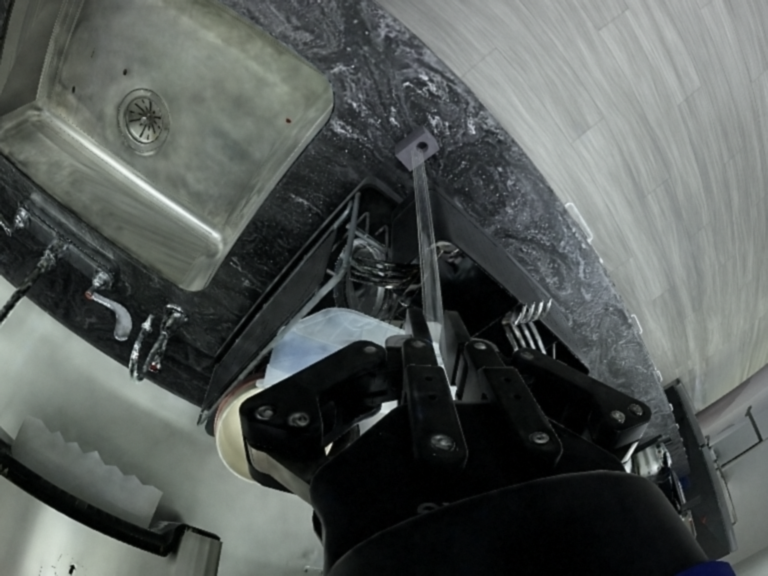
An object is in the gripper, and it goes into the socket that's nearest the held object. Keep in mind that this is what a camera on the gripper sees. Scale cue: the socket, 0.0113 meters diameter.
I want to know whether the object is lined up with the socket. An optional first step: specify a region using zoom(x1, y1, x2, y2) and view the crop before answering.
zoom(380, 120, 480, 220)
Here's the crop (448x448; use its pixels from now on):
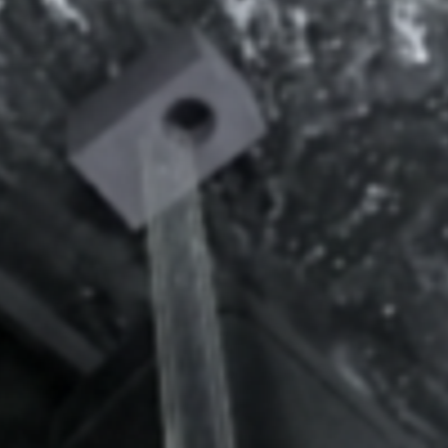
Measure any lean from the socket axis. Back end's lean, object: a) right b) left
b
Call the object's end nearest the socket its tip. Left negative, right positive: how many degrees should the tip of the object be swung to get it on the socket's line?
-2°
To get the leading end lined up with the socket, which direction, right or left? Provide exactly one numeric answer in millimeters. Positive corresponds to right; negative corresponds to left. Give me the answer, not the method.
+6
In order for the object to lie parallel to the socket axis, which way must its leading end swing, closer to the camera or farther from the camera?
farther
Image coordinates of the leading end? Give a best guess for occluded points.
[165, 143]
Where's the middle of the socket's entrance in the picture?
[189, 123]
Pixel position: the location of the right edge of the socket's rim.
[215, 118]
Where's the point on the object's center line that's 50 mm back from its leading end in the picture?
[179, 267]
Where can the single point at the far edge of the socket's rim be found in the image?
[194, 147]
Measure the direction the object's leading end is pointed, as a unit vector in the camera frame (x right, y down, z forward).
[0.03, -0.75, 0.66]
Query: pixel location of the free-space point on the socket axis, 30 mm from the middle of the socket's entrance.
[201, 171]
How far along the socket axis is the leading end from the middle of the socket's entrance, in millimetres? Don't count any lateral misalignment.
Unclear at this size: probably 0 to 21 mm. A closer look would help.
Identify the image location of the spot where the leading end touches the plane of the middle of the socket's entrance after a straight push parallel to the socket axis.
[161, 122]
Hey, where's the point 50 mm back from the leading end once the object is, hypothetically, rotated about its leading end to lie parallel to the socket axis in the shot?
[183, 237]
